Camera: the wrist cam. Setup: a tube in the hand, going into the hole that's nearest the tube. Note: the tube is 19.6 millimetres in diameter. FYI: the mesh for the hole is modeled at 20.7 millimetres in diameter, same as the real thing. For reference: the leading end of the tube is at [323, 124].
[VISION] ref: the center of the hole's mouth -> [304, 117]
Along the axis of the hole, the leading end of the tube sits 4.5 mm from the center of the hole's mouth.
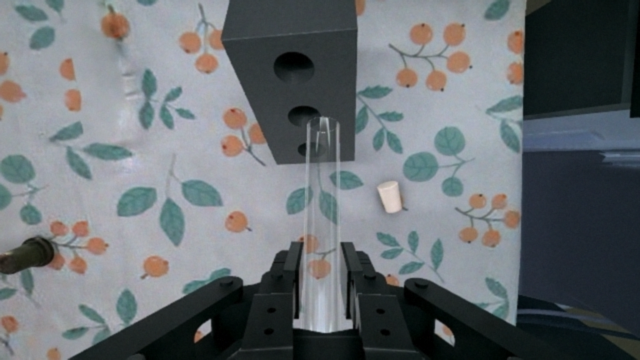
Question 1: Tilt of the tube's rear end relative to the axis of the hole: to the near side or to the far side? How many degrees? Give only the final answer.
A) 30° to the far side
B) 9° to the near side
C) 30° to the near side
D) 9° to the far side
D
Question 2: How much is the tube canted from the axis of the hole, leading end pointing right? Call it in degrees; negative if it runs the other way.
0
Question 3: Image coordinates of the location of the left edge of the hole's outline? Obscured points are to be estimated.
[287, 116]
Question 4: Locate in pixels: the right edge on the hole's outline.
[321, 117]
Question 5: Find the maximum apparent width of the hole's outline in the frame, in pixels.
34 px
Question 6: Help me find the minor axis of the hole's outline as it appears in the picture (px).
22 px
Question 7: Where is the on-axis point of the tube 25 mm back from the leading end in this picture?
[322, 162]
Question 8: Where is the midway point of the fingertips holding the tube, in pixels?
[321, 264]
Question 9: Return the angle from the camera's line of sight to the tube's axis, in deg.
61°
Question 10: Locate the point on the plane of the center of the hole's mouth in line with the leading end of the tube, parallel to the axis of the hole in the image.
[323, 118]
